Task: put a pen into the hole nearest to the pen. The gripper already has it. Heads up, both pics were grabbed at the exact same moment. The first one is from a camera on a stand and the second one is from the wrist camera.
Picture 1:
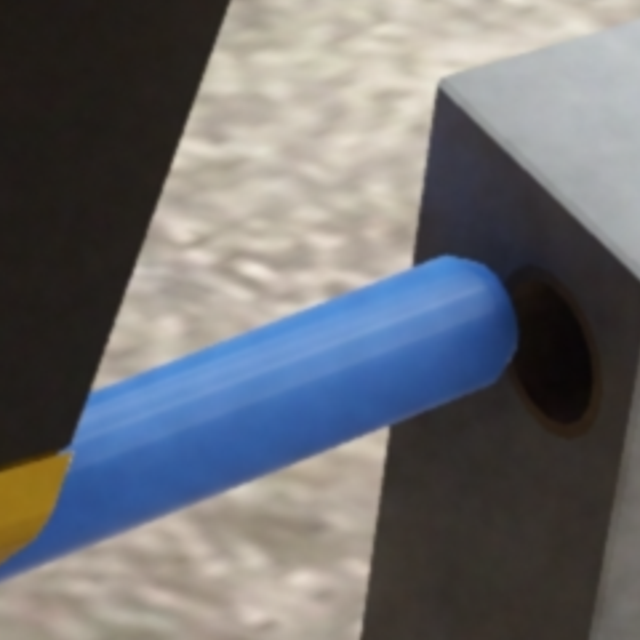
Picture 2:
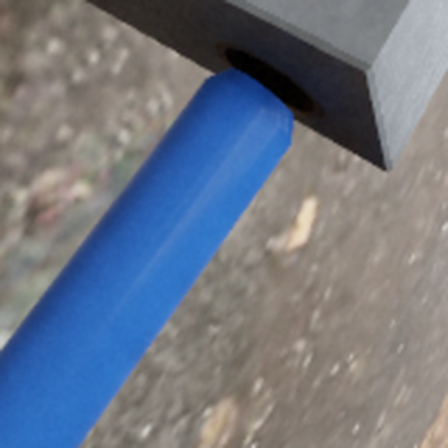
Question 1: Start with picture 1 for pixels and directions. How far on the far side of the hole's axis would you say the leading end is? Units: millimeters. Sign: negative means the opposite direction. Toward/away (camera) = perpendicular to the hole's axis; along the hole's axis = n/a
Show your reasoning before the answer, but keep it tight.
Picture 1: leading end at [488, 311], hole at [549, 352]
Picture 2: leading end at [260, 93], hole at [269, 80]
Let g be the gap along the axis, d the offset away from picture 1's camera, and s the offset downward in picture 1
s ≈ -3.8 mm
In picture 1 it looks 3.0 mm out along the axis: 0.86 g + 0.52 d = 3.0
In picture 2 it looks 0.0 mm across the axis (right is positive): -0.9 d - 0.43 s = 0.0
Solving: g = 2.4 mm, d = 1.8 mm
Final answer: 1.8
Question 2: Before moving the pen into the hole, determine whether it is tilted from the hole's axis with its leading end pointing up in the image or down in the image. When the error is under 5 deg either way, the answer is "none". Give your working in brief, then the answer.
Leading end at [488, 311]
20 mm back along its center line: [233, 412]
If it were straight, that would be at [233, 393]
The difference has a component of 18.2 px down in the image
At about 15.58 px/mm, that's 18.2 / 15.58 = 1.2 mm
Its rear end leans asin(1.2 / 20) = 3° that way, so its leading end points up in the image
Final answer: none
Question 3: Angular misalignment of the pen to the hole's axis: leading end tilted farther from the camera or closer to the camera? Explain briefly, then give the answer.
If it were straight, the pen would be seen about 59° from end-on
It's seen about 62° from end-on
Its rear end leans 62 - 59 = 3° farther from the camera, so its leading end points closer to the camera
Final answer: closer
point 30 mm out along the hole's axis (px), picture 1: [162, 479]
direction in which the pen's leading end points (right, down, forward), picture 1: [0.82, -0.36, 0.45]
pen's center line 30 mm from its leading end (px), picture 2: [33, 404]
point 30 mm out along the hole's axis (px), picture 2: [76, 388]
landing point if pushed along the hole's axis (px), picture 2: [274, 70]
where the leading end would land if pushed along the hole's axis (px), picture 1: [517, 302]
